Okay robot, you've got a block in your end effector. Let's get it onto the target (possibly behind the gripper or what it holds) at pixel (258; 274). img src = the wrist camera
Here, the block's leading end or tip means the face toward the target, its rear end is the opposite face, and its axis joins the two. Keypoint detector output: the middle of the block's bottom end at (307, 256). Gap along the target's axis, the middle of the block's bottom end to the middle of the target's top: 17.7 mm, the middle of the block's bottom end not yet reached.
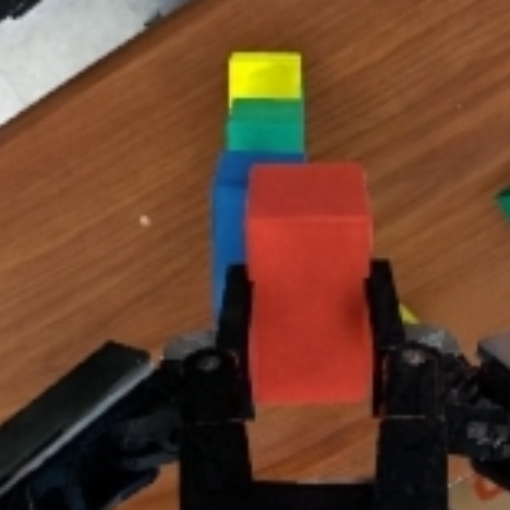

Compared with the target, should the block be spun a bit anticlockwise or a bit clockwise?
clockwise
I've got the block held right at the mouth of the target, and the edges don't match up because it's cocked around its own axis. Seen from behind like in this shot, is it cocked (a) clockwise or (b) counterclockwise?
b
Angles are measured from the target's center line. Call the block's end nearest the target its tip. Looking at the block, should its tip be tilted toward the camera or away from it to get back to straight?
away
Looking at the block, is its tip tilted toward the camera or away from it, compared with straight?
toward
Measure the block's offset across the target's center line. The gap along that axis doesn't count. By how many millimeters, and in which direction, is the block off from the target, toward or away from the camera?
17.7 mm toward the camera
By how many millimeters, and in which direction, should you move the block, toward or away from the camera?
17.7 mm away from the camera
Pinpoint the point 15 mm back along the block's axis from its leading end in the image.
(308, 287)
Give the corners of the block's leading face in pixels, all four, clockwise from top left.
(250, 162), (362, 159), (357, 335), (260, 337)
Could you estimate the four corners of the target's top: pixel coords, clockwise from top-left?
(210, 185), (308, 188), (301, 351), (214, 347)
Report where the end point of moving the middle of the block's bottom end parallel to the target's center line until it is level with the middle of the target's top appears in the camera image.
(307, 226)
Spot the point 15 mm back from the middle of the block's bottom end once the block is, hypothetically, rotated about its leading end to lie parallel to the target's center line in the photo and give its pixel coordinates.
(308, 284)
